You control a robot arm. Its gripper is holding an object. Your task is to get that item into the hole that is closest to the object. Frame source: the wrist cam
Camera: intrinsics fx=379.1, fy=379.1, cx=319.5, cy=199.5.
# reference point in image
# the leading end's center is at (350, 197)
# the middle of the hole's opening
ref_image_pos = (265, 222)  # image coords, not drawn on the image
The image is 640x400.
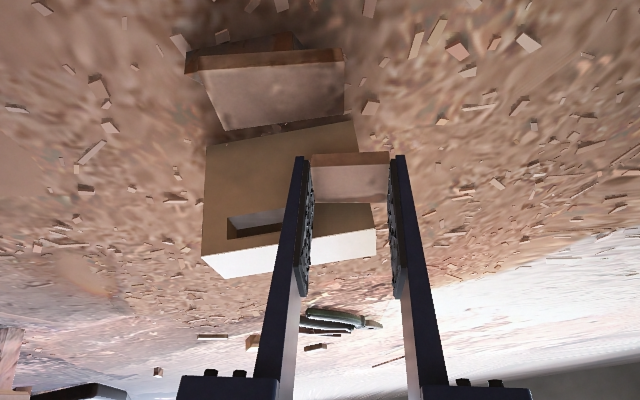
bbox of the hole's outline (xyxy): [226, 204, 305, 240]
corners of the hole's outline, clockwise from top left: (227, 217), (302, 204), (305, 227), (226, 240)
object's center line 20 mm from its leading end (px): (347, 165)
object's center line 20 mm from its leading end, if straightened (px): (347, 173)
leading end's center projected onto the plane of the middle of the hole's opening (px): (351, 203)
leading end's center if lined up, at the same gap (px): (262, 216)
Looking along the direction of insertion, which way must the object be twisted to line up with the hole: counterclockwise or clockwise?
counterclockwise
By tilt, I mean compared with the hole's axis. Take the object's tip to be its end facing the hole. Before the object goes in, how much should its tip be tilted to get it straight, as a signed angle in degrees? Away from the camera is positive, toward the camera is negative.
+12°
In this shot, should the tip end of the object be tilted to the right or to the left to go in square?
It should be tilted to the right.
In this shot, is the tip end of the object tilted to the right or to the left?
It's tilted to the left.
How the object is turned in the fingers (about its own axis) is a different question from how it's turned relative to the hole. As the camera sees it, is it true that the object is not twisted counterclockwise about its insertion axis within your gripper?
Yes
